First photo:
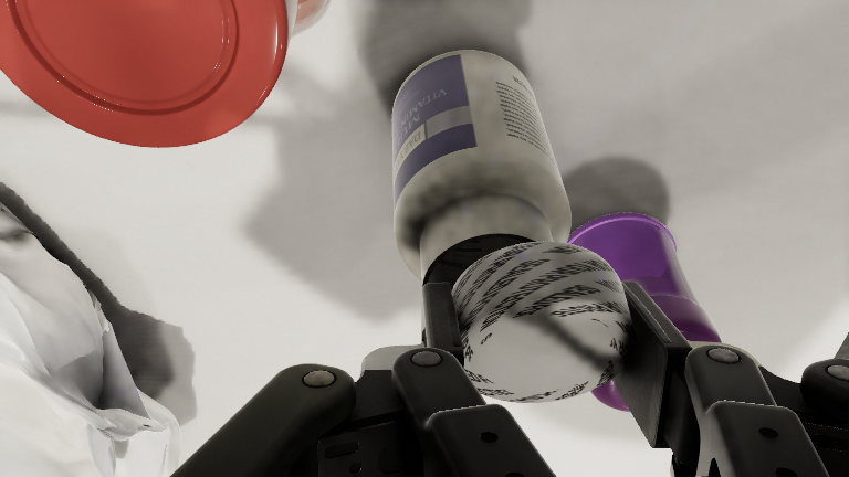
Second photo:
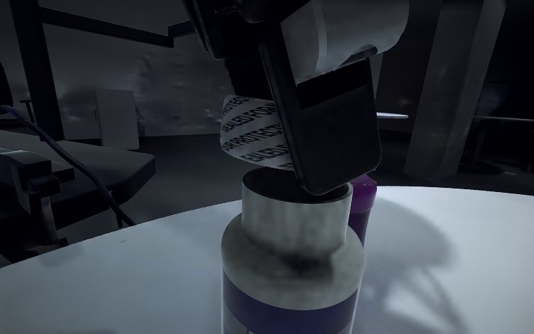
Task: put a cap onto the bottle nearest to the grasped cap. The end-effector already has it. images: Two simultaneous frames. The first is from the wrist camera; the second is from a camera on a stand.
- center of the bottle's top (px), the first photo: [492, 287]
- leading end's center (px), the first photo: [533, 297]
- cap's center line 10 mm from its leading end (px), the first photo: [539, 333]
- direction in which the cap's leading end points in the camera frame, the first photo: [-0.03, -0.72, 0.69]
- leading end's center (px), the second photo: [279, 154]
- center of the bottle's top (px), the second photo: [296, 180]
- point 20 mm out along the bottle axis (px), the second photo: [302, 114]
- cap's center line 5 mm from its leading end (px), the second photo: [282, 139]
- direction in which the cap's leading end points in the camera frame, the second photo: [-0.15, 0.95, 0.26]
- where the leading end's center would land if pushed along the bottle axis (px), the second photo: [278, 172]
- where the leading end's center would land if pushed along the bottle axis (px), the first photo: [528, 278]
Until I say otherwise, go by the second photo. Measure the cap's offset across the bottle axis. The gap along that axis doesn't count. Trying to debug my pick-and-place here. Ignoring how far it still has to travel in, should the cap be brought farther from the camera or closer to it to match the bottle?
Closer
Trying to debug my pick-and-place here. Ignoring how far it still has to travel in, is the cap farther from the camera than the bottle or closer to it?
Farther
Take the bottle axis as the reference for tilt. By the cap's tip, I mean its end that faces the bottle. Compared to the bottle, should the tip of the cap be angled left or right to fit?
Right.
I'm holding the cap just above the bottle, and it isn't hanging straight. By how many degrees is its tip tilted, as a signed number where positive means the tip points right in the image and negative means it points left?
-5.8°
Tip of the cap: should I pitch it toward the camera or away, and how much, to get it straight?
Away, 1.7°
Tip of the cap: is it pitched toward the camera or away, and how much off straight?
Toward, 1.7°
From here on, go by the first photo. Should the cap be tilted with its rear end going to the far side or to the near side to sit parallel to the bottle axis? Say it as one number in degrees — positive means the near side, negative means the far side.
5.6
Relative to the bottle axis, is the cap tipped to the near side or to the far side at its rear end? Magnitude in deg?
5.6° to the far side
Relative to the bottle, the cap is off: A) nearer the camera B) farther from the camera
A
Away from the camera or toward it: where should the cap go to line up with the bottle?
Away from it
